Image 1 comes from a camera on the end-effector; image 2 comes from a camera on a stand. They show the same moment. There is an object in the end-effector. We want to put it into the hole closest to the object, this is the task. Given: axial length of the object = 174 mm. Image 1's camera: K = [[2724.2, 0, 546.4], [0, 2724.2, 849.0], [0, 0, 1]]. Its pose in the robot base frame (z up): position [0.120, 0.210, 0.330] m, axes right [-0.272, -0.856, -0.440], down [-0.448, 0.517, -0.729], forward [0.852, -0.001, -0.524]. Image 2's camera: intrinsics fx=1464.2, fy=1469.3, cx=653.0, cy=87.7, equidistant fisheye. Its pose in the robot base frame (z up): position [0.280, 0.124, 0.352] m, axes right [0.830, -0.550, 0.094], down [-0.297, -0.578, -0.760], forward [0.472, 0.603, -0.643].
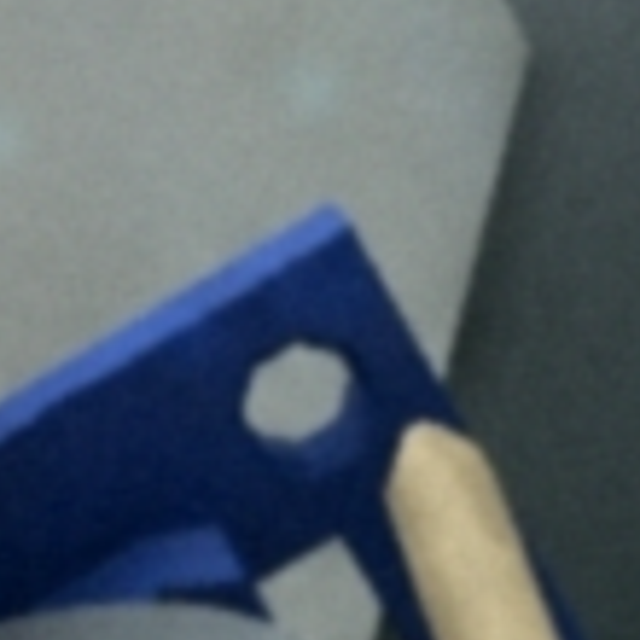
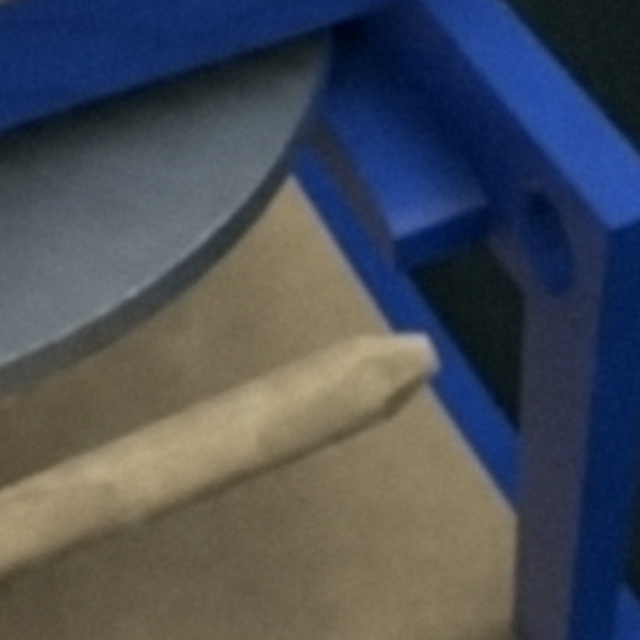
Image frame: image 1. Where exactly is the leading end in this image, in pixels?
[423, 439]

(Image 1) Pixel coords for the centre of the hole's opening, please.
[305, 407]

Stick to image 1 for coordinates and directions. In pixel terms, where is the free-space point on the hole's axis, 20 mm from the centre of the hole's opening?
[358, 490]

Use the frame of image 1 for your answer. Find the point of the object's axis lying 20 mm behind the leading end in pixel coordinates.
[482, 600]

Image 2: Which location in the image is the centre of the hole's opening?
[544, 239]

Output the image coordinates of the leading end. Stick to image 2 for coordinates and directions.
[433, 350]

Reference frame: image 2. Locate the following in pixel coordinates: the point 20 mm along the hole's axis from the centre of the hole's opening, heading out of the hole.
[362, 312]

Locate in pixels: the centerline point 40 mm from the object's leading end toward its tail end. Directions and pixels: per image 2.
[54, 515]

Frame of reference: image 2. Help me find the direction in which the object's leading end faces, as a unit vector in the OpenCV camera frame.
[0.90, -0.40, 0.19]

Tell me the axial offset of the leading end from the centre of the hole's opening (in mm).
15.9 mm

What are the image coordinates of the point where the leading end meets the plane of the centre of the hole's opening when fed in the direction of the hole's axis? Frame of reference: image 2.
[578, 289]

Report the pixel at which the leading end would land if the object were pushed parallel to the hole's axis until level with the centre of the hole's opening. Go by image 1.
[378, 376]

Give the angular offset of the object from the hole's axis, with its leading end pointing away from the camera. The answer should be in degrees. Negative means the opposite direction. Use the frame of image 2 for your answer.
-17

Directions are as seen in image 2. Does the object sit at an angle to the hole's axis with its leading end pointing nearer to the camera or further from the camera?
nearer

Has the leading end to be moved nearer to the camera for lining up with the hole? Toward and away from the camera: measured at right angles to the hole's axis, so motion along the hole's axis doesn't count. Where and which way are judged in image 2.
no

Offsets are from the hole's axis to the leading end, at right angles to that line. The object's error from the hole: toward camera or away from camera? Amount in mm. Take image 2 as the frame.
Toward camera, 3.1 mm.

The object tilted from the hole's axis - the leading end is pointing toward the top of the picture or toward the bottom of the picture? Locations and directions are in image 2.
up

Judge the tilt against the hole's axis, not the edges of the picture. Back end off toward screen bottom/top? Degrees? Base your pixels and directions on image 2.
Toward screen bottom, 2°

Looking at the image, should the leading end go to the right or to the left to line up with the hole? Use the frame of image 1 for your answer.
left

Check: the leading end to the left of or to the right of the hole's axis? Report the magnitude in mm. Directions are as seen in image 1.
right, 6.2 mm

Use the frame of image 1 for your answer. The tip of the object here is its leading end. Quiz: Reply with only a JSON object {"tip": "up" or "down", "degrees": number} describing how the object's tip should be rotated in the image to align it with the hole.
{"tip": "down", "degrees": 17}

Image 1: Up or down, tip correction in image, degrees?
Down 17°
